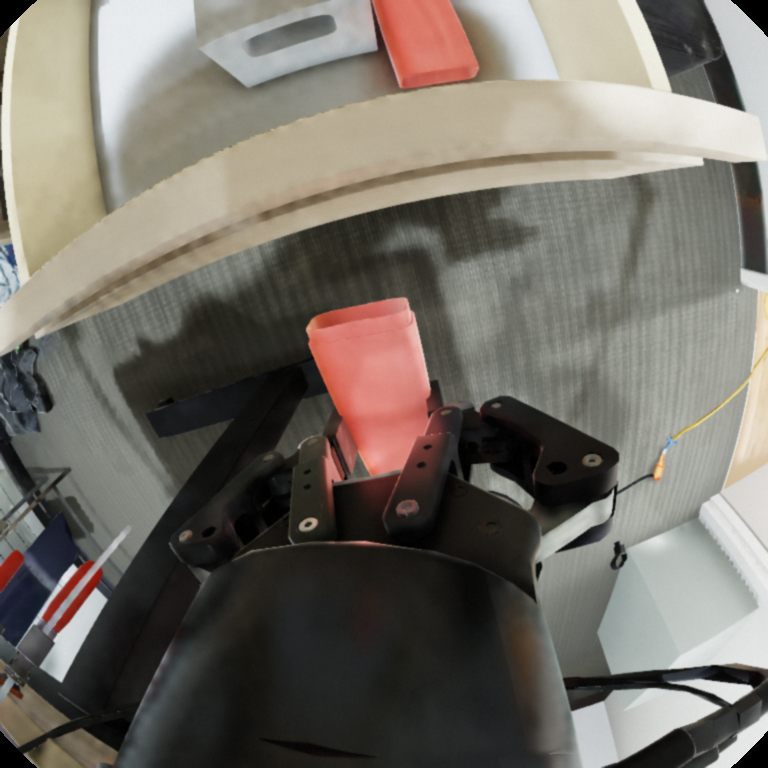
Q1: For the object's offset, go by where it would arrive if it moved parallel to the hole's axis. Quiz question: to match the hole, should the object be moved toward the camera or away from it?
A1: Away from it
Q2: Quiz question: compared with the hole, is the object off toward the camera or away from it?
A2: Toward it
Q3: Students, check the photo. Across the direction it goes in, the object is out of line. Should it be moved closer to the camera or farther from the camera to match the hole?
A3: Farther
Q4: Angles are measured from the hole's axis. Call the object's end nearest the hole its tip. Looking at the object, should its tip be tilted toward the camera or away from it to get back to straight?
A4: away
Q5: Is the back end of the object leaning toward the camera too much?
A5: No
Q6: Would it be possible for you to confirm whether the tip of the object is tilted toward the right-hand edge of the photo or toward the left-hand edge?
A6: It is tilted toward the left-hand edge.
